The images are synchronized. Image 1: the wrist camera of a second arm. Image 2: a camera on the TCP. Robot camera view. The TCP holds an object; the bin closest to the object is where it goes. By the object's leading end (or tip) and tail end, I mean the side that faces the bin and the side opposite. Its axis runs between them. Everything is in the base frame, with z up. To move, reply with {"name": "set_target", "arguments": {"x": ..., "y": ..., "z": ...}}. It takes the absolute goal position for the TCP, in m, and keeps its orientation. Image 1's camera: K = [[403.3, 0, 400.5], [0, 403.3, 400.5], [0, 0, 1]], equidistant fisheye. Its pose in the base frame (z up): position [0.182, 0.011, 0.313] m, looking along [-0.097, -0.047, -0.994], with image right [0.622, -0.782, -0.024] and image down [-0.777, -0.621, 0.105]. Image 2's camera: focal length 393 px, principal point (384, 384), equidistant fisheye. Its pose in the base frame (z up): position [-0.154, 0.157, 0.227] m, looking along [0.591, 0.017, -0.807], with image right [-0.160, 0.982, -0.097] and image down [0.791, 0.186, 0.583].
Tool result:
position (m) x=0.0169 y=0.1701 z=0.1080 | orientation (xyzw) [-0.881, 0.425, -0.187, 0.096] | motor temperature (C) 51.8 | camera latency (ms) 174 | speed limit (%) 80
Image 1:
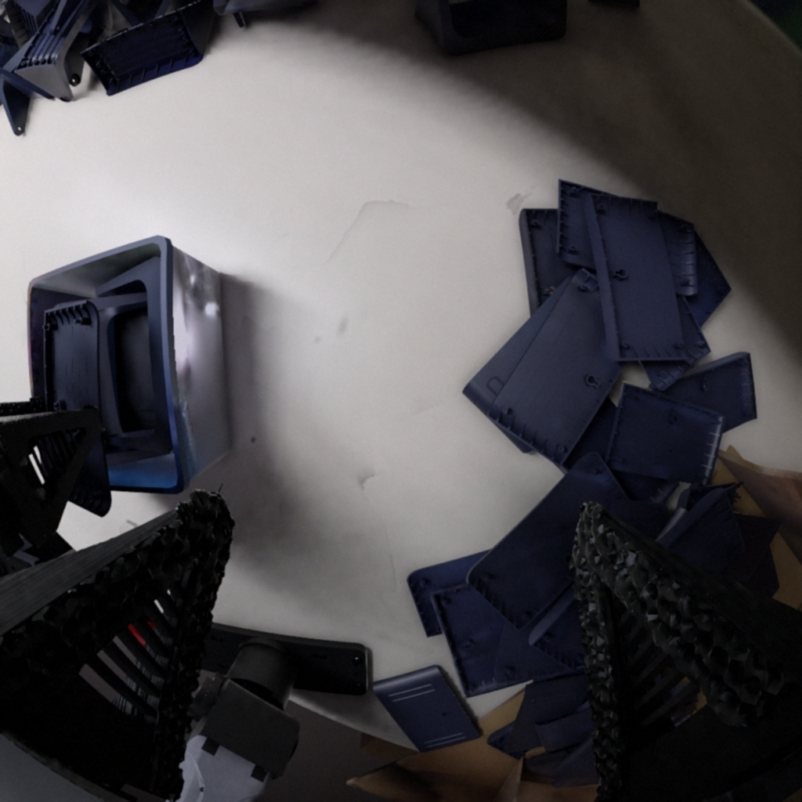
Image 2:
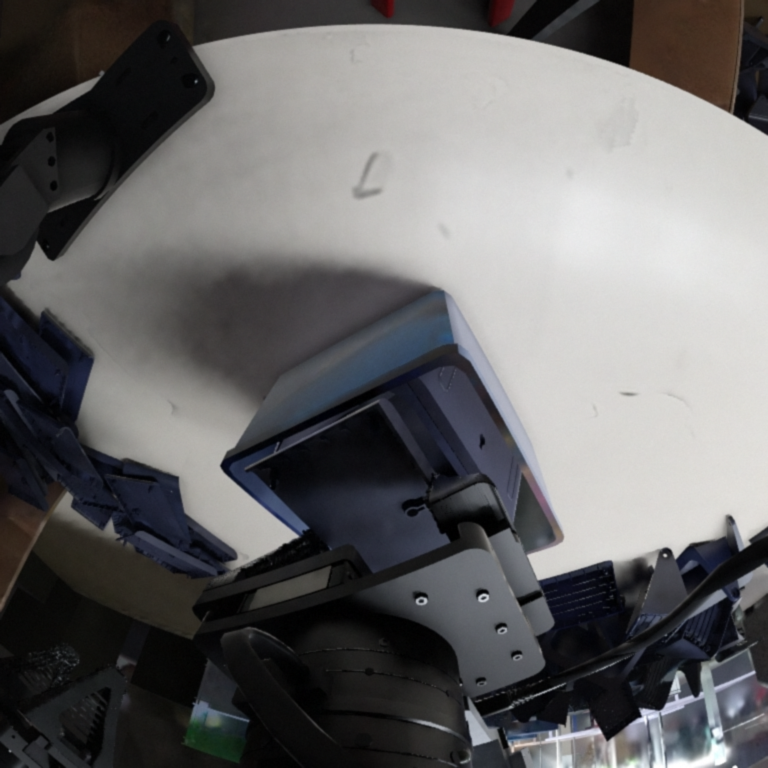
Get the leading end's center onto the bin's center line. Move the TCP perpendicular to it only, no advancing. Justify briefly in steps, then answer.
Now at x=0.0169 y=0.1701 z=0.1080
Move by x=0.0163 y=0.0146 z=0.0000
x: 0.0169 + 0.0163 = 0.0332
y: 0.1701 + 0.0146 = 0.1847
z: 0.1080 + 0.0000 = 0.1080
=> {"name": "set_target", "arguments": {"x": 0.0332, "y": 0.1847, "z": 0.1080}}
